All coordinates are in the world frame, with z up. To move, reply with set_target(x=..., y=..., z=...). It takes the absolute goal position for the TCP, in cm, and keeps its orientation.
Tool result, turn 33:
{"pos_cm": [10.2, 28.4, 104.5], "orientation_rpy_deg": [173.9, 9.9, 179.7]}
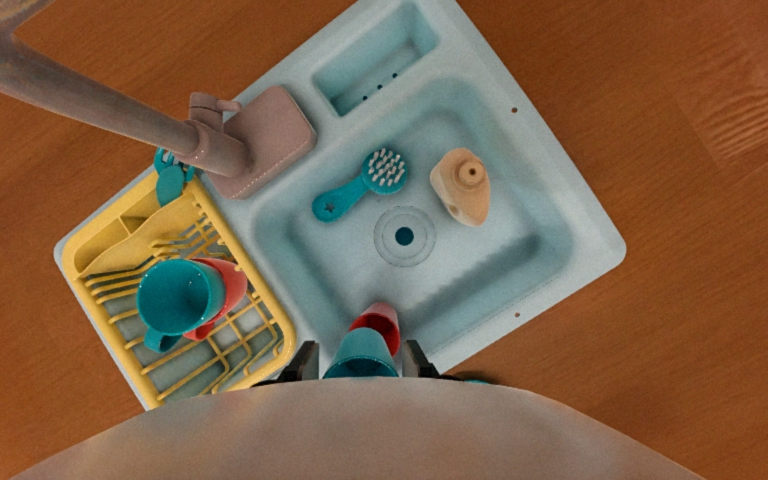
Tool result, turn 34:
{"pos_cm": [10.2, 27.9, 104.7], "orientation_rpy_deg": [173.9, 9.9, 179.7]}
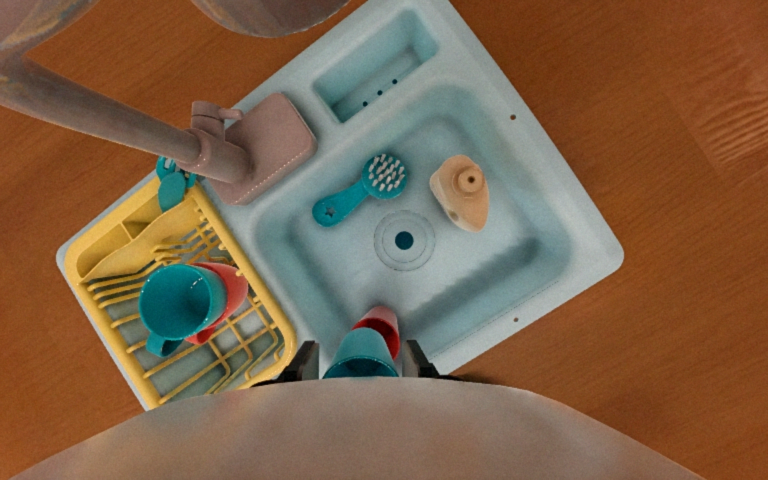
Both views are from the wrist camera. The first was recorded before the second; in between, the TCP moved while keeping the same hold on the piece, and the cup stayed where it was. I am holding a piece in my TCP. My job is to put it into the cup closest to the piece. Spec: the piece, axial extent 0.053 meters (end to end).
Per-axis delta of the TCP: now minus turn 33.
[0.0, -0.5, 0.2]
